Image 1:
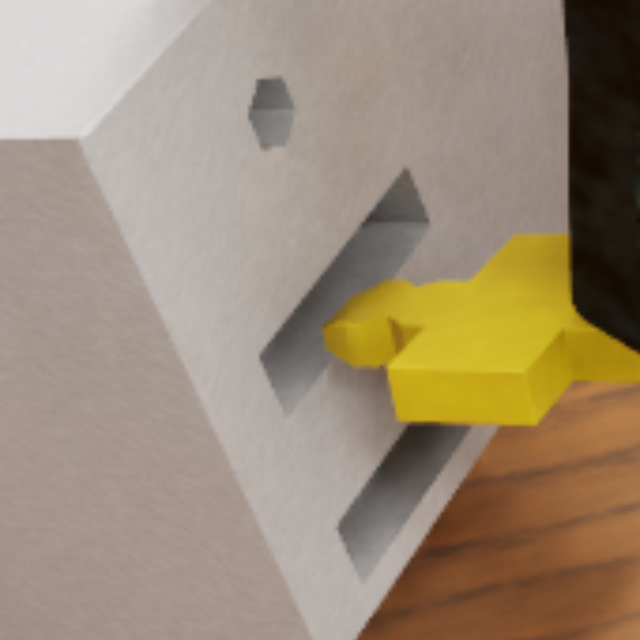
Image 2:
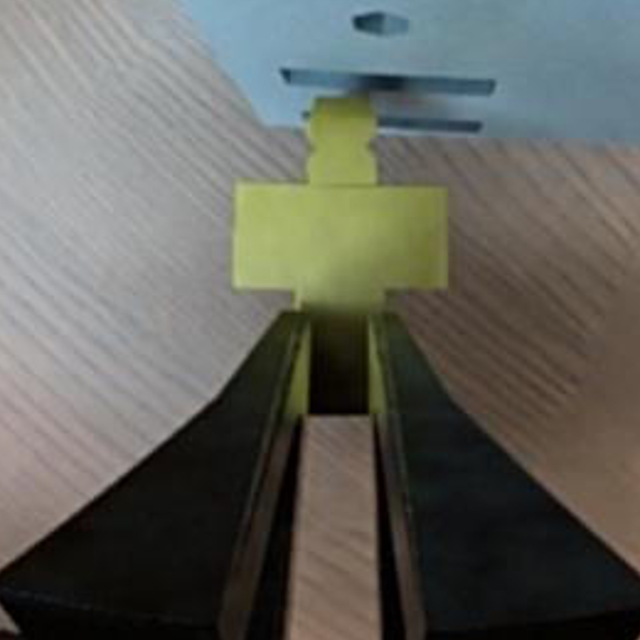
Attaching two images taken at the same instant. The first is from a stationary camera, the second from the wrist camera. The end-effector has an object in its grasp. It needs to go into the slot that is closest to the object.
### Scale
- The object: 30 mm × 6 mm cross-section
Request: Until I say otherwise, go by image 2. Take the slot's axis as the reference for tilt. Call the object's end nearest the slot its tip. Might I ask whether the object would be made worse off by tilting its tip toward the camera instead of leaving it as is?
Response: Yes
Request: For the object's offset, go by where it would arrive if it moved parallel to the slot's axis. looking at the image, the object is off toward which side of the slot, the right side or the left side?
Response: the left side
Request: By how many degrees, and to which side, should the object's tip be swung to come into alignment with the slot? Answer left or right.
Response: 5 degrees, right
